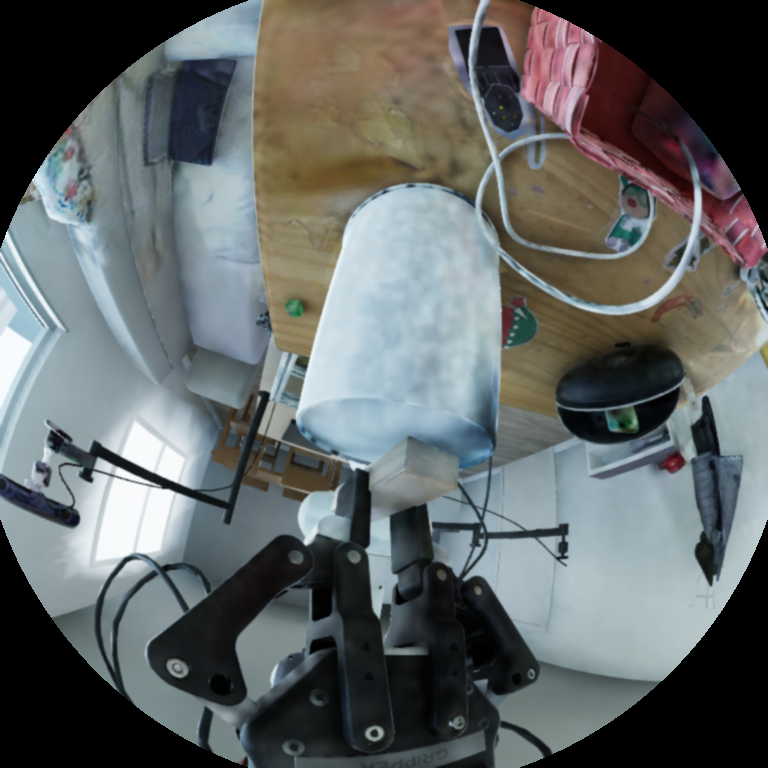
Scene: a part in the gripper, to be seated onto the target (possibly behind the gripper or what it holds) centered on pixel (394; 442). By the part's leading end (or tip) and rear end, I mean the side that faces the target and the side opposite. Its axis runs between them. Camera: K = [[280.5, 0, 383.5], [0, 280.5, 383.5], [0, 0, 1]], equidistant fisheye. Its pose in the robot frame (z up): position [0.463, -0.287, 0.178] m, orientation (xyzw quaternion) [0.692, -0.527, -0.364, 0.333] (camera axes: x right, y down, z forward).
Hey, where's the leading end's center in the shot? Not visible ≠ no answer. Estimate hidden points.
[386, 476]
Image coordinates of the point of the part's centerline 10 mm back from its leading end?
[383, 495]
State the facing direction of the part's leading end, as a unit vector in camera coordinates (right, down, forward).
[0.16, -0.71, 0.68]
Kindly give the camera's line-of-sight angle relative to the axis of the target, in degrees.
71°
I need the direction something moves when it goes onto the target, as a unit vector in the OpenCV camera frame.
[0.15, -0.84, 0.51]
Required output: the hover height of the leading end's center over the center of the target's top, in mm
10 mm
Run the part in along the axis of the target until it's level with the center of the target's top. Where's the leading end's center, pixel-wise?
[389, 457]
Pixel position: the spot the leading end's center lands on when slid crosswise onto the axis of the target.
[391, 464]
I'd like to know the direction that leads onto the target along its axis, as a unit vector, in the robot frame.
[0.00, 0.00, -1.00]
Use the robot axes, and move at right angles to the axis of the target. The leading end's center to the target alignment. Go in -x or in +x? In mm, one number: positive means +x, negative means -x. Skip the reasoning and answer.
24
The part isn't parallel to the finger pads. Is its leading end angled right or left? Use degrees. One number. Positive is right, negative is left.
0
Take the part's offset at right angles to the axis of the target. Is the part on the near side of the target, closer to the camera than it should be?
No
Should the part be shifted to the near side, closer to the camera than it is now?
Yes
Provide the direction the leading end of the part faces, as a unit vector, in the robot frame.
[-0.21, -0.04, -0.98]
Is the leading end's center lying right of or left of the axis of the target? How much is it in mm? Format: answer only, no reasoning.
Left, 1 mm
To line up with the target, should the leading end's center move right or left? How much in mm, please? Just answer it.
Right, 1 mm
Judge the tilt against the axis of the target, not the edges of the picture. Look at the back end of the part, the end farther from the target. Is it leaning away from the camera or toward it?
Toward it
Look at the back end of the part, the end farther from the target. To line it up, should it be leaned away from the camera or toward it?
Away
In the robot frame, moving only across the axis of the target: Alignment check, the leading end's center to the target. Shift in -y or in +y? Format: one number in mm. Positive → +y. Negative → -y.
3
